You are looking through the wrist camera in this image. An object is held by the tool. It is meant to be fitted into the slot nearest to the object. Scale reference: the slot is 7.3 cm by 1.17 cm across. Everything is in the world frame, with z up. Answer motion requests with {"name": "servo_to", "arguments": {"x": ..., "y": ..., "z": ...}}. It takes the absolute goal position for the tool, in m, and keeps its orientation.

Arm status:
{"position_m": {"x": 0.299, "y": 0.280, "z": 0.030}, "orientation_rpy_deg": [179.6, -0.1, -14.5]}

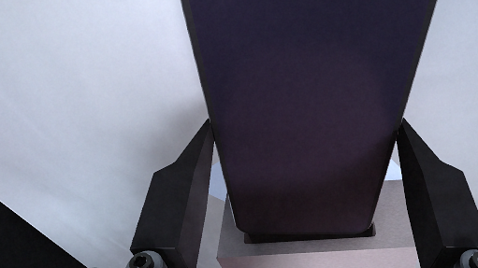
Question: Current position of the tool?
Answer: {"x": 0.299, "y": 0.280, "z": 0.030}

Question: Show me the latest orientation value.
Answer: [179.6, -0.1, -14.5]
